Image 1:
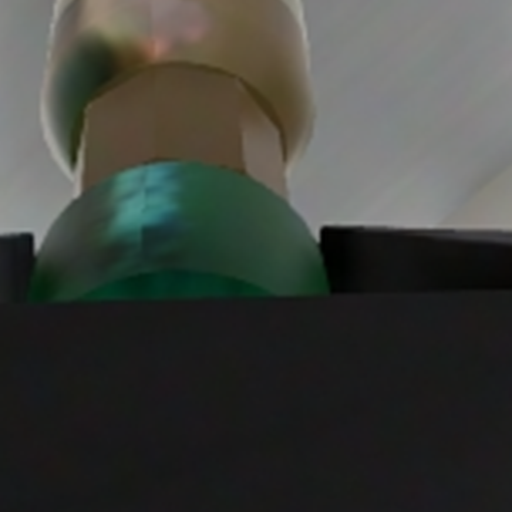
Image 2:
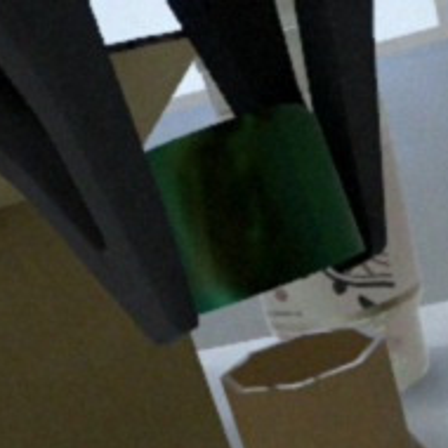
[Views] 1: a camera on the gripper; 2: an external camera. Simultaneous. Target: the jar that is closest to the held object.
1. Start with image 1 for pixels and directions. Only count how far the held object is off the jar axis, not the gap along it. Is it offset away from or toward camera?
Toward
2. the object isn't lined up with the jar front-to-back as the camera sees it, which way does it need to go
back, away from the camera
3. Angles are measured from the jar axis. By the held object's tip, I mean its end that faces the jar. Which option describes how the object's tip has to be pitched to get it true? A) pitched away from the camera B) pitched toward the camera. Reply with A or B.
B
